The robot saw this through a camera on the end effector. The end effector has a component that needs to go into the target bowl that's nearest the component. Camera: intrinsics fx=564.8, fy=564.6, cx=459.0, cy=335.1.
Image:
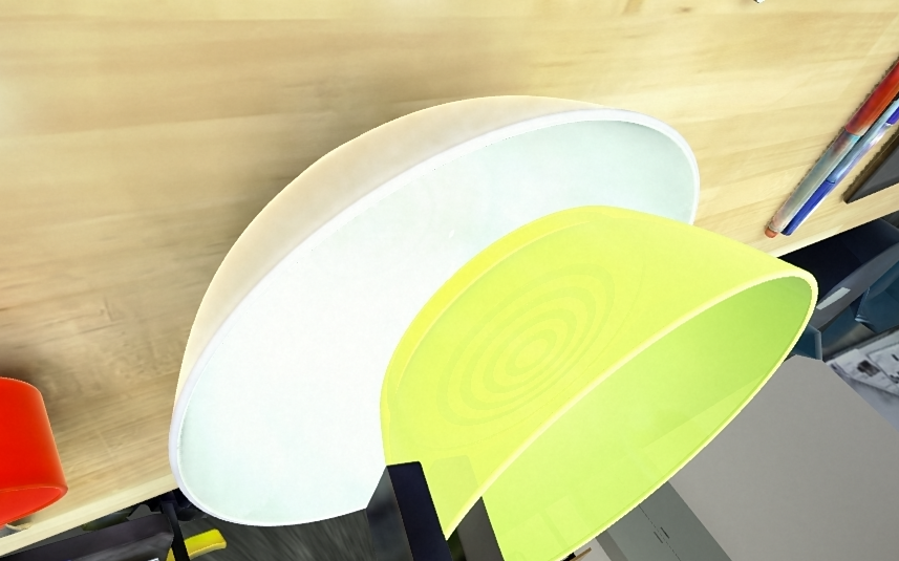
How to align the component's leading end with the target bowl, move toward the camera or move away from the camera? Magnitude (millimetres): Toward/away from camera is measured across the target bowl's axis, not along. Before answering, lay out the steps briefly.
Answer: Leading end at (515, 336), target bowl at (471, 364)
Gap along the axis ≈ 6.3 mm
Pushed straight in, it lands at (504, 320)
Its miss has a component of 16.3 px toward the camera
Scale that way ≈ 1.38 px/mm
Offset = 16.3 / 1.38 = 11.8 mm
Answer: Away, 11.8 mm
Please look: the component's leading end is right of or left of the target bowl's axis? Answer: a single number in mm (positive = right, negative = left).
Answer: 16.2
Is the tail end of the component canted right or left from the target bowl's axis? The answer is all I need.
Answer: Right
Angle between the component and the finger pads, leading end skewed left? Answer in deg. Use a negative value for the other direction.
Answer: 13
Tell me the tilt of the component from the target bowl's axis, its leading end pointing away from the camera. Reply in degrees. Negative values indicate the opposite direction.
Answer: 5
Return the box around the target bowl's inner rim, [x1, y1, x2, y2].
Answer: [183, 122, 691, 519]
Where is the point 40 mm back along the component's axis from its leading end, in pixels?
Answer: (607, 440)
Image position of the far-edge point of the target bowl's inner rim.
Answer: (522, 423)
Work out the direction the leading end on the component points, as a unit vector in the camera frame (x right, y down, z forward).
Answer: [-0.53, -0.66, 0.53]
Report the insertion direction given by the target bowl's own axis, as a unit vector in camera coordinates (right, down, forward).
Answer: [-0.51, -0.73, 0.46]
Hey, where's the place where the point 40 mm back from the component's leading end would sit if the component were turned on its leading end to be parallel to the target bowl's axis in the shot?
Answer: (601, 448)
